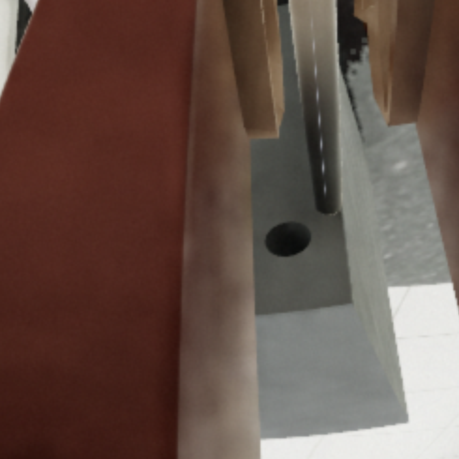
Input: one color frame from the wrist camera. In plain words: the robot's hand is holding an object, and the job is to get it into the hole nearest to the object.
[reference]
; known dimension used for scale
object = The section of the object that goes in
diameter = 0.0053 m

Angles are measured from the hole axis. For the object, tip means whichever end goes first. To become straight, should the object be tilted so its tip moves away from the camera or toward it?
It should be tilted so its tip moves toward the camera.
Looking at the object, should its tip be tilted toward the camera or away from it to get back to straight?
toward
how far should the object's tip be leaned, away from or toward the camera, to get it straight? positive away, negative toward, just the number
-3°
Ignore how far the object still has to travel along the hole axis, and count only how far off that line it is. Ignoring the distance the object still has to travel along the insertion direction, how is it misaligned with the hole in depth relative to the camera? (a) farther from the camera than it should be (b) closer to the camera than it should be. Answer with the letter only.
a
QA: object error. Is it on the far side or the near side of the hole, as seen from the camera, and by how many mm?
Far side, 1 mm
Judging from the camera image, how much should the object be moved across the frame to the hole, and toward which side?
7 mm toward the left
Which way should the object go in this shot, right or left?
It should go left.
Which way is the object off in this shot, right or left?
It's off to the right.
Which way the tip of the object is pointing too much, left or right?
It points too much to the left.
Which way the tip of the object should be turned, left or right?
It should be turned to the right.
